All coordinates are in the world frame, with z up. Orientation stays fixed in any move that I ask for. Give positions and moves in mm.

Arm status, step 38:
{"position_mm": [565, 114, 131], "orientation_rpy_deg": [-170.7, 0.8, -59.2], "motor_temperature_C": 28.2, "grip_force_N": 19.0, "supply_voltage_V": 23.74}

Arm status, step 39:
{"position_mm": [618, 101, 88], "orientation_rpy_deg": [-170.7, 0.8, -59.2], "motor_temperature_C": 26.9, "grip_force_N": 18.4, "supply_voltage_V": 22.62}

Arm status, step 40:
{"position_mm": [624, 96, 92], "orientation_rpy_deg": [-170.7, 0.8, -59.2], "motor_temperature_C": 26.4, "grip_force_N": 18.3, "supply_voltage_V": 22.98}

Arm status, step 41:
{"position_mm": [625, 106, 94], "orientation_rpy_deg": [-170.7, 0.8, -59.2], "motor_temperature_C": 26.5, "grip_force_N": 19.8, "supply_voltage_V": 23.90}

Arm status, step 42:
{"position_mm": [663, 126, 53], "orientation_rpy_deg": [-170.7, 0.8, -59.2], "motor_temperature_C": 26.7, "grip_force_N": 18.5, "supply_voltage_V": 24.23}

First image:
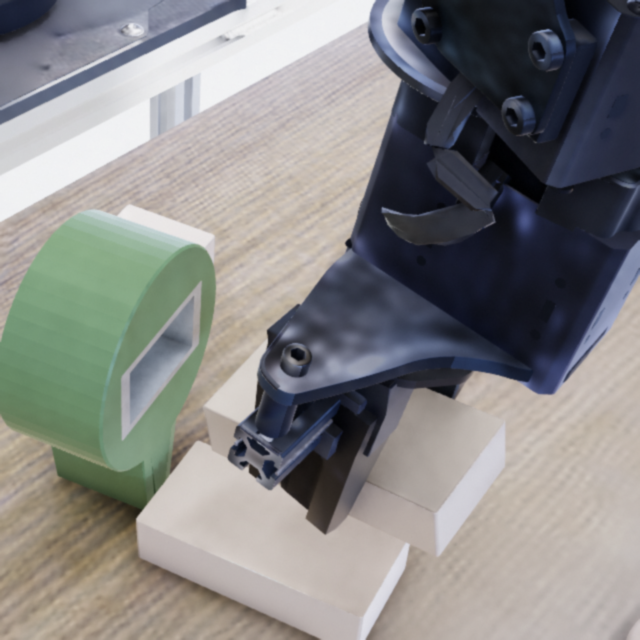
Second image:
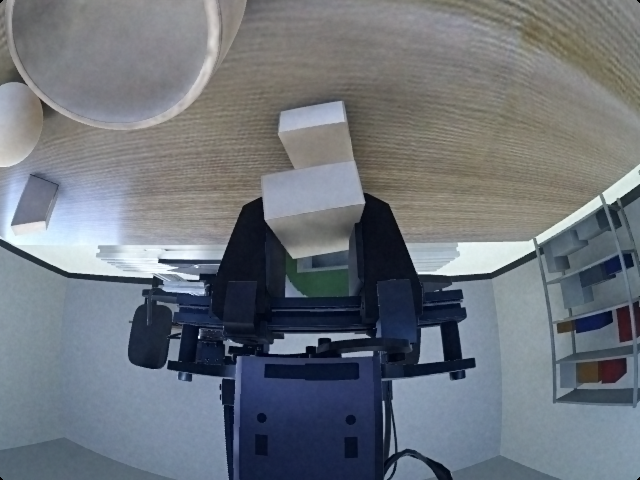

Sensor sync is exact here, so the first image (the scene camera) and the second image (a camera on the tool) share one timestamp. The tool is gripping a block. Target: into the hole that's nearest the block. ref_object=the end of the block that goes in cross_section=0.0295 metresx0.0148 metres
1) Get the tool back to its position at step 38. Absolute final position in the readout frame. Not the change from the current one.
[565, 114, 131]
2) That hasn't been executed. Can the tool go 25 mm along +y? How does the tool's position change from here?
[0, 25, 0]
